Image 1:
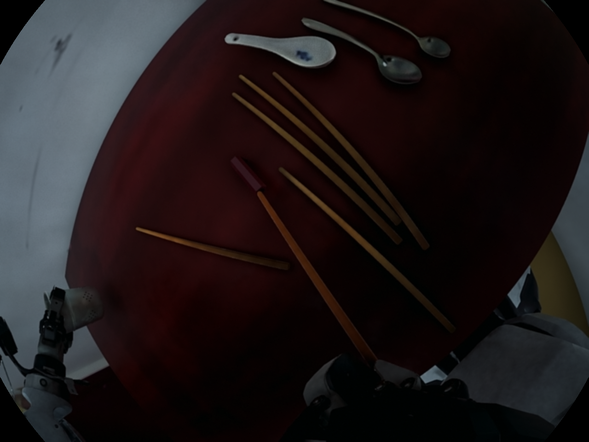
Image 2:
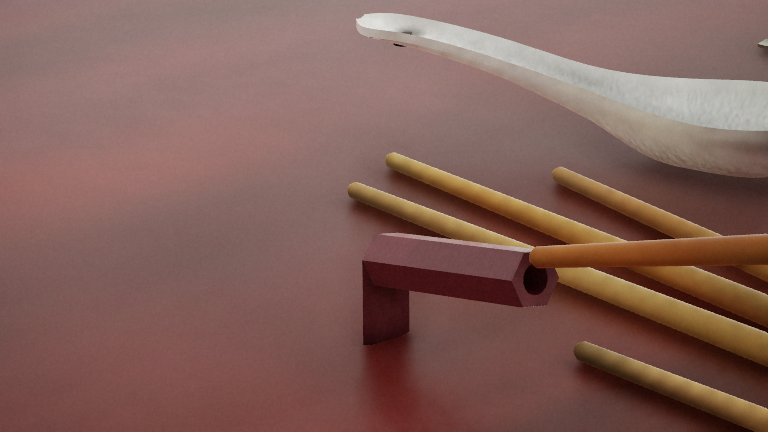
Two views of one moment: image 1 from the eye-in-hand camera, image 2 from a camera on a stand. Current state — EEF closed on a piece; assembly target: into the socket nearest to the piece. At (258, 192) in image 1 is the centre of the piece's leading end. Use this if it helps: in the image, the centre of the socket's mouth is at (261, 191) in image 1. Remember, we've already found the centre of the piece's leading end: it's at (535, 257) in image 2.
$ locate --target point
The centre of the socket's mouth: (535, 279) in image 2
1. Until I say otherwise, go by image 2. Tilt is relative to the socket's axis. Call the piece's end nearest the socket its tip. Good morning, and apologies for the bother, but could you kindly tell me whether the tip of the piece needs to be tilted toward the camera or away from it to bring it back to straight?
Toward
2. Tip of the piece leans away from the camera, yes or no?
Yes
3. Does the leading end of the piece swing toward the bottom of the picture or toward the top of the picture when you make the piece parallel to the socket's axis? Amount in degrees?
Up, 5°
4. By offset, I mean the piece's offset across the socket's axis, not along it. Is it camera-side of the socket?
Yes.
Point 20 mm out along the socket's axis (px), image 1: (274, 206)
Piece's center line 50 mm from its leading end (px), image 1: (287, 236)
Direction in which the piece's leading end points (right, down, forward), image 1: [-0.51, -0.73, 0.46]
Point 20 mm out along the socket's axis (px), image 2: (605, 288)
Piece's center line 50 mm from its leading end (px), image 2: (703, 251)
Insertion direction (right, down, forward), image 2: [-0.61, -0.07, 0.79]
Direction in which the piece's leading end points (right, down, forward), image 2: [-0.54, 0.04, 0.84]
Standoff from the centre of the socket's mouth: 2 mm
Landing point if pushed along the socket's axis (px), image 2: (528, 256)
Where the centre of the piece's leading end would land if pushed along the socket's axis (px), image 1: (257, 191)
